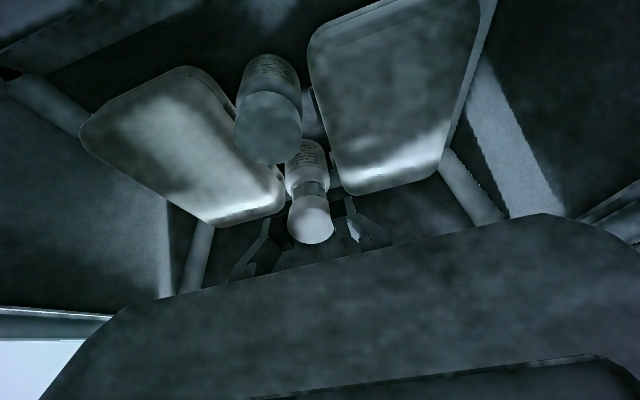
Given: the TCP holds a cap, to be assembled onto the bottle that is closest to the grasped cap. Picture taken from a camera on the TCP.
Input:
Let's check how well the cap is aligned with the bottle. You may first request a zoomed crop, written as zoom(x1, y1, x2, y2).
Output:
zoom(250, 170, 350, 270)
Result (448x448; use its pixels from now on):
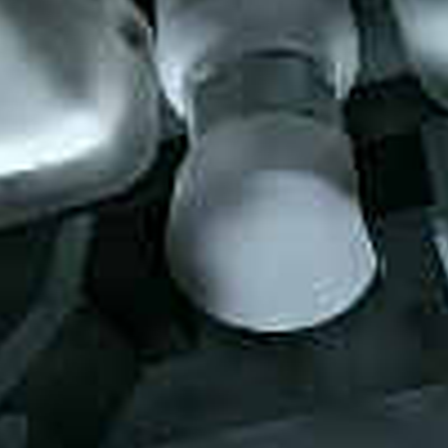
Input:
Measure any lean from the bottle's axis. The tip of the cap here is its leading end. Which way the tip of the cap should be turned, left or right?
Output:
It should be turned to the left.
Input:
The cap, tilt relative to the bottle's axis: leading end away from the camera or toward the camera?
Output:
away
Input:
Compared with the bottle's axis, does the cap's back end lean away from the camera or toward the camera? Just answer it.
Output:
toward
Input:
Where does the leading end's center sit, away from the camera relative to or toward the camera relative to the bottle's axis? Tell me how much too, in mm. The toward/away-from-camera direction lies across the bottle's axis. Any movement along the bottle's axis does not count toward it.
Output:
1.8 mm away
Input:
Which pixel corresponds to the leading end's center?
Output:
x=275, y=194
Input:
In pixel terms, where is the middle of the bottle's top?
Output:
x=268, y=158
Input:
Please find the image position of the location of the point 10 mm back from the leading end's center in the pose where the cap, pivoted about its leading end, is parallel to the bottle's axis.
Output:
x=281, y=253
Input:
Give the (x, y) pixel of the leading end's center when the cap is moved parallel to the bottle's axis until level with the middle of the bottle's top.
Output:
x=272, y=165
